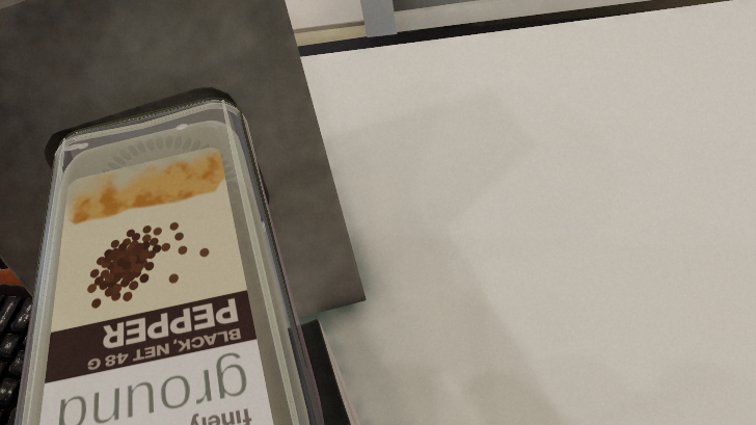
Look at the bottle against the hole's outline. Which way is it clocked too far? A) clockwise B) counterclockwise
A

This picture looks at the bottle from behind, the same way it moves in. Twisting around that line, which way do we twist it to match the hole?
Counterclockwise.

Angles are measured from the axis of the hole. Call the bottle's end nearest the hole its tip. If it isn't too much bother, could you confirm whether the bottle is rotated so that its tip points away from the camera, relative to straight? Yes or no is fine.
Yes

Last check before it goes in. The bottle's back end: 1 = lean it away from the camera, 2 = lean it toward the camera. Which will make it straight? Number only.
1

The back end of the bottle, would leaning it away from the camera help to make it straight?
Yes

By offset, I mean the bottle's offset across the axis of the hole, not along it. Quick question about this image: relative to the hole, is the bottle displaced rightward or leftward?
It's displaced rightward.

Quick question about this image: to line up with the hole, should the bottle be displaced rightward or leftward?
It should be displaced leftward.

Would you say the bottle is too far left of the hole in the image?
No

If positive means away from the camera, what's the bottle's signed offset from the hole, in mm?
-7 mm

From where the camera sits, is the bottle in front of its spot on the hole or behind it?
in front
